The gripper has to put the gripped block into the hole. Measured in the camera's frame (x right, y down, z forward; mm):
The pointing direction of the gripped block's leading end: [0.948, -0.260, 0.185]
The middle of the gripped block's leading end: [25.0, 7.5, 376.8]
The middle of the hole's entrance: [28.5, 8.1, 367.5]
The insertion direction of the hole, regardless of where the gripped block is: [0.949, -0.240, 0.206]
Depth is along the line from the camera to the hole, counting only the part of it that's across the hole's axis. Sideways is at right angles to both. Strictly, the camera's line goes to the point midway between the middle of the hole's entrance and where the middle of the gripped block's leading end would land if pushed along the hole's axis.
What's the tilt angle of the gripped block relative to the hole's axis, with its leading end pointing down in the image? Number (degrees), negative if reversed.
-1

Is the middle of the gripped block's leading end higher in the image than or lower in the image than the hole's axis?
higher

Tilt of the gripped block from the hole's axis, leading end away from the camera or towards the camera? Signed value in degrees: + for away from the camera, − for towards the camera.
-1

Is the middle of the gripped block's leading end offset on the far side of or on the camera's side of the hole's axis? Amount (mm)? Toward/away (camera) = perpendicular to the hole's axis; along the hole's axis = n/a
far side, 9.7 mm
